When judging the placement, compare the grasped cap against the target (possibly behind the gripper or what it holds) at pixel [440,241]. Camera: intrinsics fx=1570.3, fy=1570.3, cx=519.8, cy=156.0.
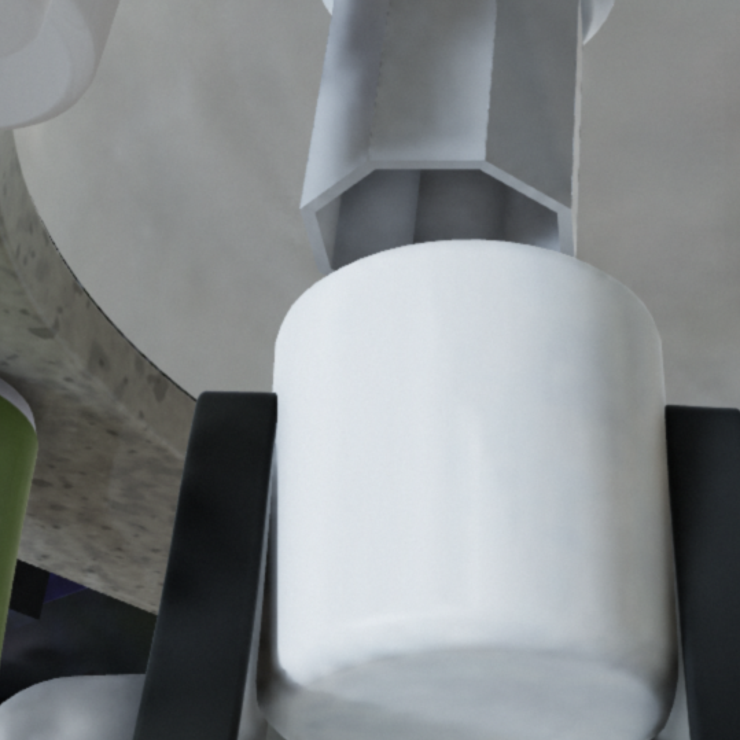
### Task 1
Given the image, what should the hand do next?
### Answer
Tilt the grasped cap's back end 3.6 degrees to the left, pivoting on its leading end. Move the grasped cap 3.6 mm to the left and 9.0 mm further from the camera. Then push it straight on.
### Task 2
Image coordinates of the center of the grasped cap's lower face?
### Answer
x=469, y=339
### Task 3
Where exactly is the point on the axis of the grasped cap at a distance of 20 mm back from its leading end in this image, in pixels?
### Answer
x=468, y=547
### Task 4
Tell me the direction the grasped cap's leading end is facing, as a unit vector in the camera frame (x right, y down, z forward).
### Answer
[-0.02, -0.78, 0.62]
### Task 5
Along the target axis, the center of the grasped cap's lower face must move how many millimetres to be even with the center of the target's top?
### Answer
16.5 mm
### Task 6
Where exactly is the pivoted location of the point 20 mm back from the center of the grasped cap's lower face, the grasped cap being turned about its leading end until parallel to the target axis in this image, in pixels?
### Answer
x=452, y=547
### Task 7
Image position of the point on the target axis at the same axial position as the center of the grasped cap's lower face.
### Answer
x=426, y=384
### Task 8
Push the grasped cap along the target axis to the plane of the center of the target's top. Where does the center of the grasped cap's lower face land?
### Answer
x=480, y=192
